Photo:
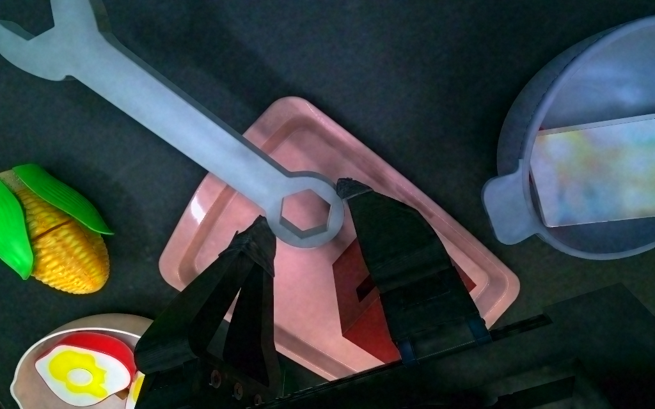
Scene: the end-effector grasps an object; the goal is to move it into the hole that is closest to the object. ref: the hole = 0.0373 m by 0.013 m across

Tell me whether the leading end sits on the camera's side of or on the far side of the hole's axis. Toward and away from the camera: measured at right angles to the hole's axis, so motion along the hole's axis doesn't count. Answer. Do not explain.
Far side
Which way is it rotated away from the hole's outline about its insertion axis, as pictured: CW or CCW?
CW
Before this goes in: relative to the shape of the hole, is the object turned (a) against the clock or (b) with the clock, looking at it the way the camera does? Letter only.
b
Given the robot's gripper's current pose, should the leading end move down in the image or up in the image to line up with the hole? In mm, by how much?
2 mm down
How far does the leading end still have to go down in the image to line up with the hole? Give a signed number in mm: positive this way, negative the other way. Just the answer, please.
2
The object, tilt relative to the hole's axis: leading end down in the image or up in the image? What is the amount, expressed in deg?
0 degrees
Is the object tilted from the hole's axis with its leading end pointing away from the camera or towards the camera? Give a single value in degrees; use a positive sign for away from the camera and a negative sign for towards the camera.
1
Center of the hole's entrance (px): (381, 270)
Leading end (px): (335, 231)
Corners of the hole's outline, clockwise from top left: (402, 238), (409, 250), (359, 303), (355, 289)
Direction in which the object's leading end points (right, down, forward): [0.77, 0.58, 0.25]
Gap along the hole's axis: 31 mm
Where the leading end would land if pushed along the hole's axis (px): (380, 264)
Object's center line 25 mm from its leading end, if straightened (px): (295, 202)
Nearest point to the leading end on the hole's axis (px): (334, 237)
